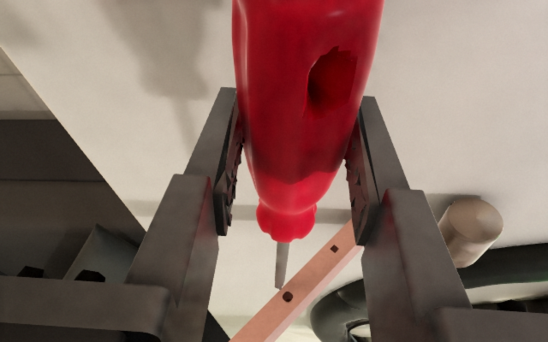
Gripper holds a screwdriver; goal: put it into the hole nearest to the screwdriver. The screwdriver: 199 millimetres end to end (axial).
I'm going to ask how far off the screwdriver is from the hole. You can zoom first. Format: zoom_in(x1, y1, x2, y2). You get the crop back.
zoom_in(240, 230, 340, 330)
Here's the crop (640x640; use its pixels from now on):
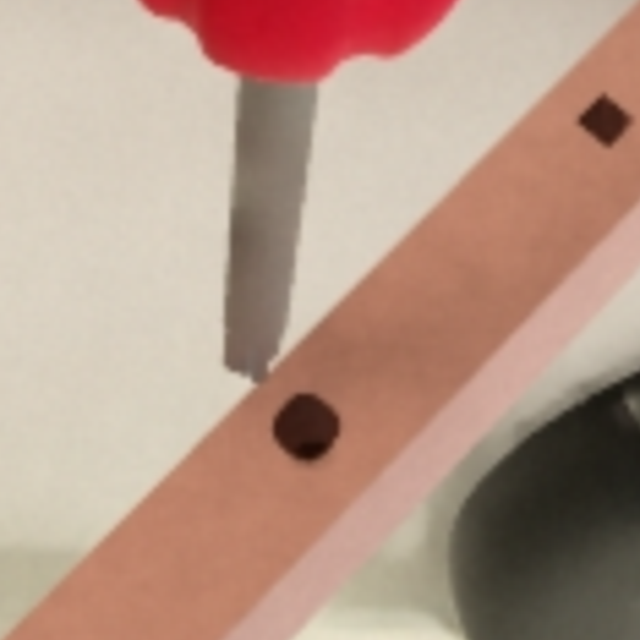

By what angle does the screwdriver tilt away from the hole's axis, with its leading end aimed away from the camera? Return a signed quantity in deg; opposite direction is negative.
3

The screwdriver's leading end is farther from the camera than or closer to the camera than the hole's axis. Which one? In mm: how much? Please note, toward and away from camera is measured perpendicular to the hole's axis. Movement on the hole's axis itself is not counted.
farther, 4.3 mm

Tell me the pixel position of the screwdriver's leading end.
[250, 372]

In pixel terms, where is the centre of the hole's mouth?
[306, 427]

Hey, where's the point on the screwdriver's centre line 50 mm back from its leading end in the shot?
[270, 181]

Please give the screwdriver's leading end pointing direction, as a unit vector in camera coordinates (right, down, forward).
[-0.02, 0.56, 0.83]

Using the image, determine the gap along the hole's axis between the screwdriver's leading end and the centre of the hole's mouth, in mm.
6.3 mm

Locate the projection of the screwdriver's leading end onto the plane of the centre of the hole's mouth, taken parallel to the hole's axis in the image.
[255, 393]

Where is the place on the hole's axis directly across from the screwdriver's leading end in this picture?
[302, 406]
